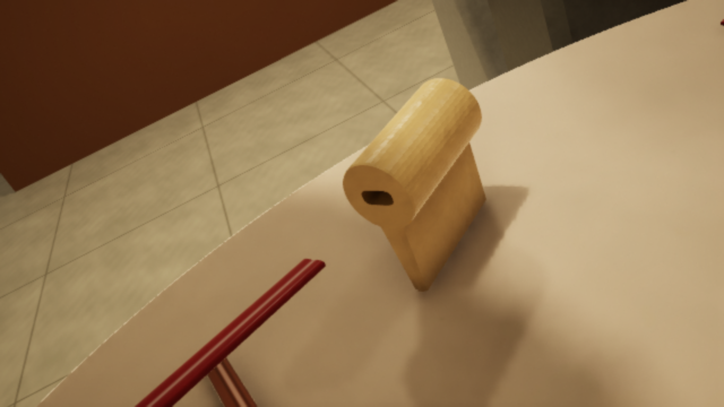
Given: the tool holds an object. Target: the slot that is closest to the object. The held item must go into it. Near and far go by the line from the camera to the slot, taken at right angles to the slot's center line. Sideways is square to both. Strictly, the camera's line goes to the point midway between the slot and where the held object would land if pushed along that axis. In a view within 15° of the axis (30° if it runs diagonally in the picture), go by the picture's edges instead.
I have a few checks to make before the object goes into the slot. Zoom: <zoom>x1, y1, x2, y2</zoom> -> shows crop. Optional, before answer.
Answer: <zoom>200, 150, 450, 400</zoom>
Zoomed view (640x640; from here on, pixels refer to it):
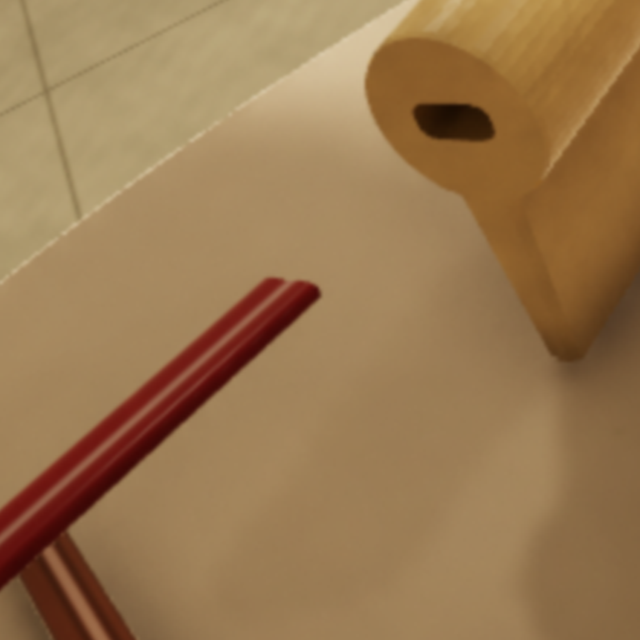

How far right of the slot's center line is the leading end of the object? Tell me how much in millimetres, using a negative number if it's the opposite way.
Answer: -1.7

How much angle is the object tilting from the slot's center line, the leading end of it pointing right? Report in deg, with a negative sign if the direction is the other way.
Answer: 7

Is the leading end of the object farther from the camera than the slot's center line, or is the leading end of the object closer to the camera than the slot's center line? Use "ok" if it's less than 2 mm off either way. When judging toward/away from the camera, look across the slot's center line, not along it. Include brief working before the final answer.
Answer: Leading end at [291, 288], slot at [453, 122]
Gap along the axis ≈ 23.5 mm
Pushed straight in, it lands at [442, 104]
Its miss has a component of 6.8 px closer to the camera
Scale that way ≈ 7.16 px/mm
Offset = 6.8 / 7.16 = 0.9 mm
So: ok

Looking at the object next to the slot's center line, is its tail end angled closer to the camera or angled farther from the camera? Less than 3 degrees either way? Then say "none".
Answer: closer

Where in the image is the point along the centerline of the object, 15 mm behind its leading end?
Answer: [163, 403]

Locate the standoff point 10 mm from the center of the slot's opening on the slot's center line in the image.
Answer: [393, 196]

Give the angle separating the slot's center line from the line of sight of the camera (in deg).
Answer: 52

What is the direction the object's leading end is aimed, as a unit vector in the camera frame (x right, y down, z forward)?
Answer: [0.57, -0.49, 0.66]

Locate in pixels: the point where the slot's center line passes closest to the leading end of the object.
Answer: [304, 306]
